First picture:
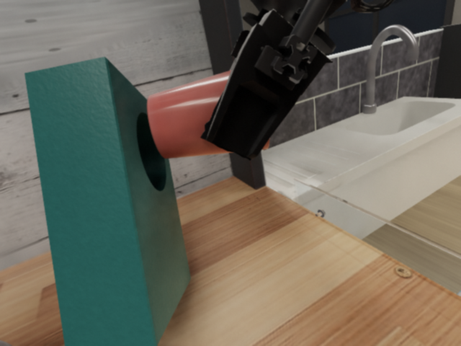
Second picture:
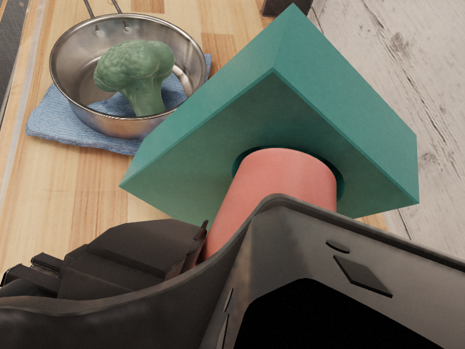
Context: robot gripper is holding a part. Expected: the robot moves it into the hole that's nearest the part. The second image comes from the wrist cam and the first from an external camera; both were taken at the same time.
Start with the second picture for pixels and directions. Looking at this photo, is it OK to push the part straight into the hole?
No. Move the part 13.3 mm to the far side. Then push it straight in.
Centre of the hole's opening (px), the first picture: (153,152)
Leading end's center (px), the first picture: (158,127)
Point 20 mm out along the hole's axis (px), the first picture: (189,145)
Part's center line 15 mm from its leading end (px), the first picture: (187,122)
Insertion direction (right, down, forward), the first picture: [-0.98, 0.20, 0.01]
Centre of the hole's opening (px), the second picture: (285,182)
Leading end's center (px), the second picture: (286,178)
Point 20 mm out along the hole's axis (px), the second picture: (275,228)
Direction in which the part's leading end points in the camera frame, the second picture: [0.27, -0.80, 0.54]
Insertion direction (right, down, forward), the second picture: [0.26, -0.80, 0.54]
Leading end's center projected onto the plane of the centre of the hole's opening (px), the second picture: (290,161)
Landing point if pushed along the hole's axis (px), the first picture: (144,130)
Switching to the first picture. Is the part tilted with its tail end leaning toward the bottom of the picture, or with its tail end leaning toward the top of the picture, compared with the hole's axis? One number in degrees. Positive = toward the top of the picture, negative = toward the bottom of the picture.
0
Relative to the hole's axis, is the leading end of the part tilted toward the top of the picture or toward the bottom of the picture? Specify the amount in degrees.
0 deg
